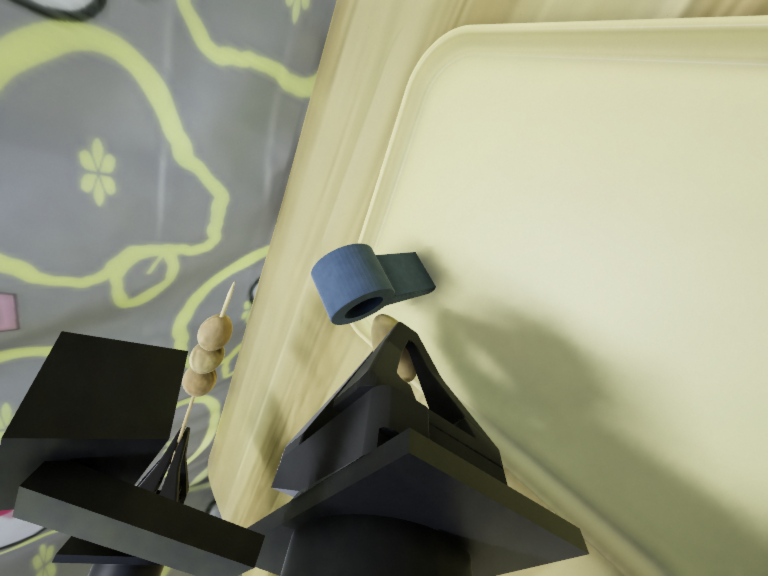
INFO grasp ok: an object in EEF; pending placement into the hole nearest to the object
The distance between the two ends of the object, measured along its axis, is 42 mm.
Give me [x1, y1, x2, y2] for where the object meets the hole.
[320, 260, 440, 380]
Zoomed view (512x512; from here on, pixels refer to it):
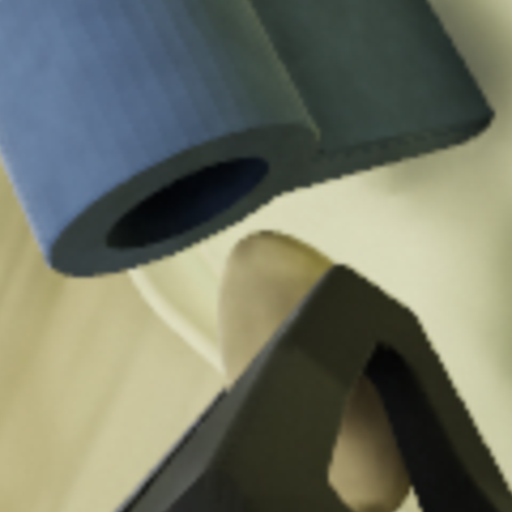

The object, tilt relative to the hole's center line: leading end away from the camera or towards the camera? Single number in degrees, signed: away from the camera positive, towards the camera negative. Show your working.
If it were straight, the object would be seen about 74° from end-on
It's seen about 76° from end-on
Its back end leans 76 - 74 = 2° away from the camera, so its leading end points towards the camera
Answer: -2

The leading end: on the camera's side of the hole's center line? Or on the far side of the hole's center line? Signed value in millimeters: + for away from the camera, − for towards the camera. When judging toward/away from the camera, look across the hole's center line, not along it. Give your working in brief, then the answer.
Leading end at (248, 235), hole at (187, 204)
Gap along the axis ≈ 6.3 mm
Pushed straight in, it lands at (229, 196)
Its miss has a component of 11.9 px away from the camera
Scale that way ≈ 2.17 px/mm
Offset = 11.9 / 2.17 = 5.5 mm
Answer: 5.5

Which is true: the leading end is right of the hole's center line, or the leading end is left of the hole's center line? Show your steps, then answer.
Leading end at (248, 235), hole at (187, 204)
Gap along the axis ≈ 6.3 mm
Pushed straight in, it lands at (229, 196)
Its miss has a component of 40.8 px right
Scale that way ≈ 7.15 px/mm
Offset = 40.8 / 7.15 = 5.7 mm
Answer: Right
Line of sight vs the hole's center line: 72°
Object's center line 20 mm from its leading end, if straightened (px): (311, 363)
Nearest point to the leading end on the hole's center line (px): (206, 244)
